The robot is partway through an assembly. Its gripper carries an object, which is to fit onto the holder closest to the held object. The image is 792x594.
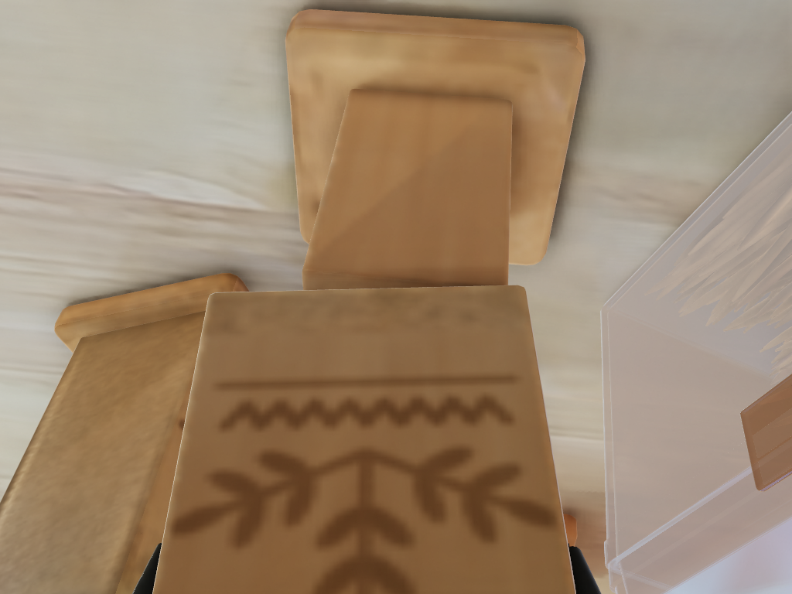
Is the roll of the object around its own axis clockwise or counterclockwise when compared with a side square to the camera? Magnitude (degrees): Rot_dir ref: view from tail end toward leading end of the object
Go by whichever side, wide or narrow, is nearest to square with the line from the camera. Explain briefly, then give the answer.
Across its leading end, its midline runs from [233, 389] to [515, 381]
Square to the camera, that would run from [232, 385] to [515, 385]
So it's rolled about 3° counterclockwise
Final answer: Counterclockwise, 3 degrees
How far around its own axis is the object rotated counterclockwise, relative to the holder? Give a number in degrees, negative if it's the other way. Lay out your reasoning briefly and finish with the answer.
Across its leading end, its midline runs from [233, 389] to [515, 381]
Matched to the holder, that would run from [232, 385] to [515, 386]
So it's rolled about 3° counterclockwise
Final answer: 3
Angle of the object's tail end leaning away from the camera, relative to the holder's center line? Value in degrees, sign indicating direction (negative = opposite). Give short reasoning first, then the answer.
Leading end at [374, 385]
20 mm back along its center line: [373, 504]
If it were straight, that would be at [356, 502]
The difference has a component of 0.1 px away from the camera
At about 3.93 px/mm, that's 0.1 / 3.93 = 0.0 mm
Its tail end leans asin(0.0 / 20) = 0° that way
Final answer: 0
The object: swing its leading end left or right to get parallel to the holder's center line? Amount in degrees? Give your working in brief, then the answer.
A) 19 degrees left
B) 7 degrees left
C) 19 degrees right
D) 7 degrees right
Leading end at [374, 385]
20 mm back along its center line: [373, 504]
If it were straight, that would be at [356, 502]
The difference has a component of 18.0 px right
At about 7.48 px/mm, that's 18.0 / 7.48 = 2.4 mm
Its tail end leans asin(2.4 / 20) = 7° that way, so its leading end points left
Final answer: D
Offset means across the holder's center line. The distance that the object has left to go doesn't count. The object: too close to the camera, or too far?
Too close
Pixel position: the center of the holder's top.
[401, 347]
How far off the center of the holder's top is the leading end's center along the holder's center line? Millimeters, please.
11.5 mm
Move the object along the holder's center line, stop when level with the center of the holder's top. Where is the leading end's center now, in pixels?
[383, 329]
